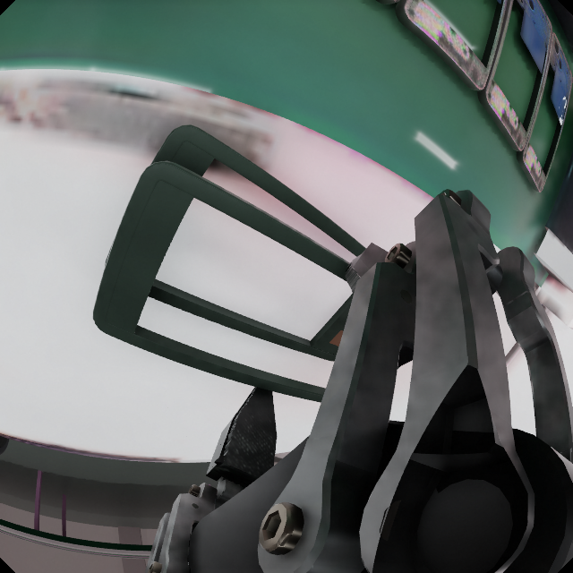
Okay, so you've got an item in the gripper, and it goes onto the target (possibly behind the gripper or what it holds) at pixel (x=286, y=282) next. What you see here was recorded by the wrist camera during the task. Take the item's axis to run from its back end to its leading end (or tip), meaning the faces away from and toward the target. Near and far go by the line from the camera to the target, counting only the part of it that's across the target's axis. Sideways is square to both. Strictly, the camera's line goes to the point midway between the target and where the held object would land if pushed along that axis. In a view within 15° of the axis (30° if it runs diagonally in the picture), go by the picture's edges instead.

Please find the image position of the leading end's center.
(287, 322)
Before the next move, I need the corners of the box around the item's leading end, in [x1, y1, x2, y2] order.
[94, 153, 430, 403]
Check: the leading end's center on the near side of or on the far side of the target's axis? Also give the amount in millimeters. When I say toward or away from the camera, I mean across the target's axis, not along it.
Far side, 6 mm
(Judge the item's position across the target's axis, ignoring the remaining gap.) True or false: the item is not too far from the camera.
False
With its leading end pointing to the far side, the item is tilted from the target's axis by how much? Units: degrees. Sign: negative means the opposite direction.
8
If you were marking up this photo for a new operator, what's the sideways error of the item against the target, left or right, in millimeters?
Left, 8 mm
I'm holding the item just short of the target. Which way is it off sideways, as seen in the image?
Left.
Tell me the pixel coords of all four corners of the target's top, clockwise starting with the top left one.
(180, 115), (410, 286), (337, 364), (98, 276)
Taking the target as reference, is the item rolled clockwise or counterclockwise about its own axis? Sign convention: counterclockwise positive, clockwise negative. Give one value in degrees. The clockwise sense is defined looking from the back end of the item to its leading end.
3
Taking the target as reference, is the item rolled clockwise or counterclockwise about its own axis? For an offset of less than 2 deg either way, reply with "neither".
Counterclockwise
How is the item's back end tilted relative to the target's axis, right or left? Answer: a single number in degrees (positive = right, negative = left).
-2
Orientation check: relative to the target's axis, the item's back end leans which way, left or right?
Left
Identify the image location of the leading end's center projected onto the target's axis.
(299, 305)
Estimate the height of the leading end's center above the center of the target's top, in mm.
20 mm
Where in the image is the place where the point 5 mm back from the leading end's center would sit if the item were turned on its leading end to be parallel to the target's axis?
(291, 329)
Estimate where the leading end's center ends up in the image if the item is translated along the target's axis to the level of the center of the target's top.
(276, 298)
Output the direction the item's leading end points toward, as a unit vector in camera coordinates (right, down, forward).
[-0.23, -0.45, 0.86]
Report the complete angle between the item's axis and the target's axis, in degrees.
8 deg
